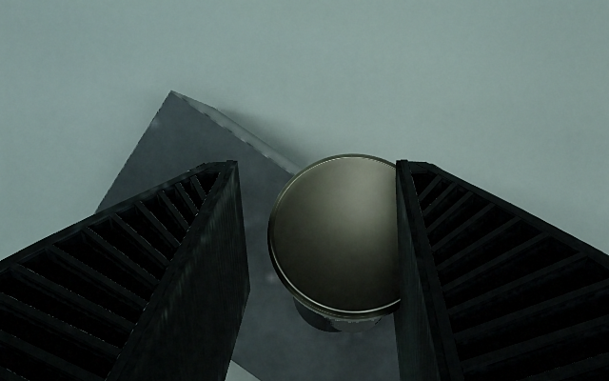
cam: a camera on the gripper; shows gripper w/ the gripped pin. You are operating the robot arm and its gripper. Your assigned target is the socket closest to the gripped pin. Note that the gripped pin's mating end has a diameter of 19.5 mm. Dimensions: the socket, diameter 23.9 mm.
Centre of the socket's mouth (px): (332, 292)
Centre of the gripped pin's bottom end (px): (352, 296)
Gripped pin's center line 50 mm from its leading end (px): (352, 252)
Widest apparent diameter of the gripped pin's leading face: 72 px
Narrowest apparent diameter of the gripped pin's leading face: 70 px
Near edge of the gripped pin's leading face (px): (354, 262)
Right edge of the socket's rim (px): (372, 296)
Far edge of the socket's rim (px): (329, 332)
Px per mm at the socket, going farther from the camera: 3.3
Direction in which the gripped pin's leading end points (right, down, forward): [0.09, 0.37, 0.93]
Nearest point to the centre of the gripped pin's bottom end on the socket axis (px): (331, 301)
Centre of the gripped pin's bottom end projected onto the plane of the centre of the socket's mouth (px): (352, 288)
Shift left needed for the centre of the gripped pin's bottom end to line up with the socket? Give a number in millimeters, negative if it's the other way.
5.7
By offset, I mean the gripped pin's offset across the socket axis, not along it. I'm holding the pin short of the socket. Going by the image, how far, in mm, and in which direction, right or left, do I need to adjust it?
5.7 mm, left
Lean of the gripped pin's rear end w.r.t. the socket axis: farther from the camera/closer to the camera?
Closer
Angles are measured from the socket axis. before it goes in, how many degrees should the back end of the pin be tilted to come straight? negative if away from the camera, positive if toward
-25°
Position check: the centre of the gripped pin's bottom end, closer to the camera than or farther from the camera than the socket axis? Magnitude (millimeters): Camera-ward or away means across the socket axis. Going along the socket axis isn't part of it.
Closer, 2.0 mm
